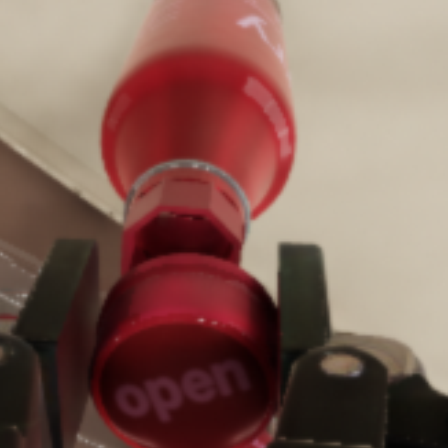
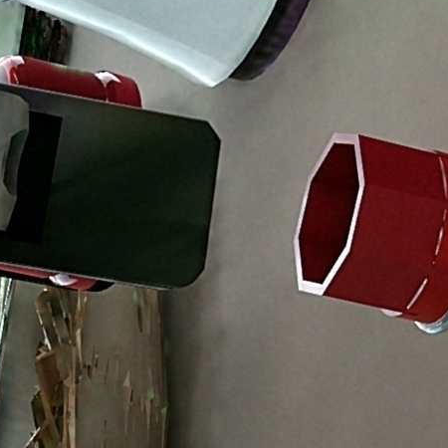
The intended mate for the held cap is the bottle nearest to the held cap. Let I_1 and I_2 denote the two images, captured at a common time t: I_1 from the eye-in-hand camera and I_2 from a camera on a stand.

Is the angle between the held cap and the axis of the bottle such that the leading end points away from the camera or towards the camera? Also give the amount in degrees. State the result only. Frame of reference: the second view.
0°
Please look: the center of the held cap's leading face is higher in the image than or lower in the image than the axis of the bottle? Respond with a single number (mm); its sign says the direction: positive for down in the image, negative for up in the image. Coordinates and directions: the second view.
3
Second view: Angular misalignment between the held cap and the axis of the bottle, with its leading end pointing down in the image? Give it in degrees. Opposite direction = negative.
-1
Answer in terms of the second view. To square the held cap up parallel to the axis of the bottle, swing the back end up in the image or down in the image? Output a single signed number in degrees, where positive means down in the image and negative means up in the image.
-1
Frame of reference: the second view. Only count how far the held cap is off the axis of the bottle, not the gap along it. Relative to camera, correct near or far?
Near
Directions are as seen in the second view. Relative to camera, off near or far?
Far
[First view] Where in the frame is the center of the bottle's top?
(180, 259)
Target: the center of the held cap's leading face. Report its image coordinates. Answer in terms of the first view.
(190, 333)
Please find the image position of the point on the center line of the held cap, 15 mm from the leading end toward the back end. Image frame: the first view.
(184, 384)
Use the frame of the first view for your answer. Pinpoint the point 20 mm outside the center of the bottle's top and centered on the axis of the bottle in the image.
(173, 312)
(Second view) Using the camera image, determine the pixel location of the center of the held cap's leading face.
(104, 182)
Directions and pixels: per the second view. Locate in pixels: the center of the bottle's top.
(328, 212)
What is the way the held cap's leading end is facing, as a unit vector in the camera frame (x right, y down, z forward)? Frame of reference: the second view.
[0.90, 0.22, 0.39]
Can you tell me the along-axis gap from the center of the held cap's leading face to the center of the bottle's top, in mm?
31 mm
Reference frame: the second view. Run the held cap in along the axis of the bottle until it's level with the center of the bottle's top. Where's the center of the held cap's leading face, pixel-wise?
(315, 231)
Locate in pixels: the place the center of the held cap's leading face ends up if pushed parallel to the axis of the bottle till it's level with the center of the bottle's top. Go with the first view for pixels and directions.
(199, 248)
